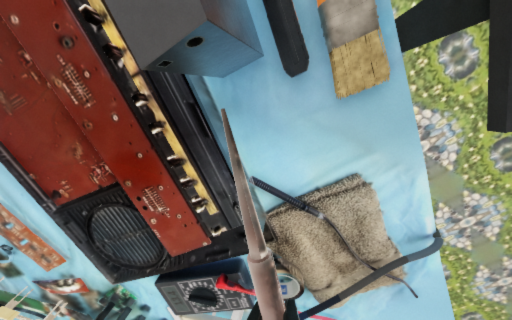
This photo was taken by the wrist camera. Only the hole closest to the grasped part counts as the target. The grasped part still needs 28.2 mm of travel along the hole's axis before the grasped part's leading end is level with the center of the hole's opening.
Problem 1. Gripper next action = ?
Swing the grasped part's rear end 9 deg to the right and 10 deg further from the camera, pivoting on its leading end. Move the grasped part 1.8 mm further from the camera. Then slide it straight in.
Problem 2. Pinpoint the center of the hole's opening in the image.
(195, 42)
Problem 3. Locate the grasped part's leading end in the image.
(222, 109)
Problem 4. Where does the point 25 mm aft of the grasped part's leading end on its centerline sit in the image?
(236, 162)
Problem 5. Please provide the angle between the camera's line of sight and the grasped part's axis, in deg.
76
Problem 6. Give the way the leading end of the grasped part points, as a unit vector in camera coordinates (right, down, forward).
[-0.23, -0.97, -0.08]
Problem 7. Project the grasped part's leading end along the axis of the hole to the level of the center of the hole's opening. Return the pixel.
(193, 40)
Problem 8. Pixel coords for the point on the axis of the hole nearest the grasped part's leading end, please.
(223, 109)
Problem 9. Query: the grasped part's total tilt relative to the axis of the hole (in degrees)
14
